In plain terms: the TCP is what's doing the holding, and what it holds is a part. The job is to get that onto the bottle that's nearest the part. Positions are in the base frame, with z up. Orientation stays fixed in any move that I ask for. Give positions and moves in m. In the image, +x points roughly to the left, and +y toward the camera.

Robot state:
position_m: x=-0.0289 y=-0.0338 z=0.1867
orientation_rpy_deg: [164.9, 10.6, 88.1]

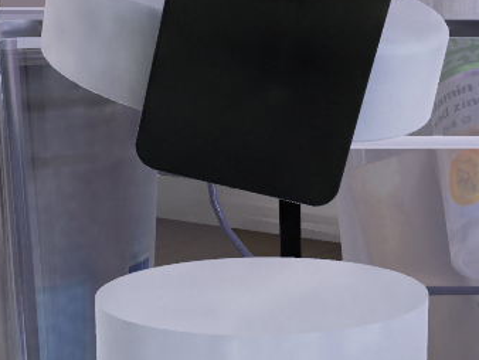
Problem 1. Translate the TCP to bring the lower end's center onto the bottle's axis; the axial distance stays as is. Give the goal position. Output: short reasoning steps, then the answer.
Now at x=-0.0289 y=-0.0338 z=0.1867
Move by x=-0.0022 y=0.0015 z=0.0000
x: -0.0289 - 0.0022 = -0.0311
y: -0.0338 + 0.0015 = -0.0323
z: 0.1867 + 0.0000 = 0.1867
Answer: x=-0.0311 y=-0.0323 z=0.1867
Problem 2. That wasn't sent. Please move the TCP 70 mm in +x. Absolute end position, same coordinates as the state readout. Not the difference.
x=0.0411 y=-0.0338 z=0.1867
